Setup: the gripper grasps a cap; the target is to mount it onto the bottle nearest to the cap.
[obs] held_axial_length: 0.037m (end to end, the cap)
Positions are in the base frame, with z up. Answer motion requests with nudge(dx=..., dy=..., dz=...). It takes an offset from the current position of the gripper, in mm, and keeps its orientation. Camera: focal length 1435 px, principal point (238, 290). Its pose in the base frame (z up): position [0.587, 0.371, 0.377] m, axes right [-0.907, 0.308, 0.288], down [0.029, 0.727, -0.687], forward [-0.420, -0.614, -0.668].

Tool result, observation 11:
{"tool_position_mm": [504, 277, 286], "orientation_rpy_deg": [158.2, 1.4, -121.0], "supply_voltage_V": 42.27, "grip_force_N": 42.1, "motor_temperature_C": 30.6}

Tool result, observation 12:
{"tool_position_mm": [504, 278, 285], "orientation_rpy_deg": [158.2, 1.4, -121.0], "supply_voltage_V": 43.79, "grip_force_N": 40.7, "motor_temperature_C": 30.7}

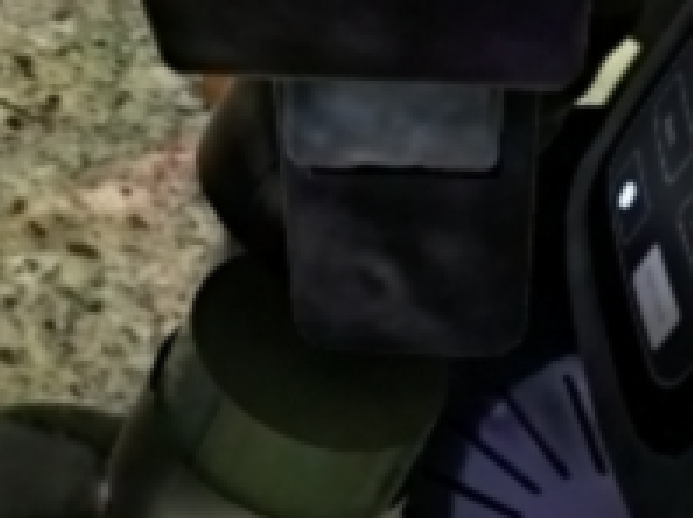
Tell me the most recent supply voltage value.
43.79 V
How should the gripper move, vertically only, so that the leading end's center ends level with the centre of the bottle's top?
nudge(dx=0, dy=0, dz=-4)
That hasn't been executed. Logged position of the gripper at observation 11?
[504, 277, 286]
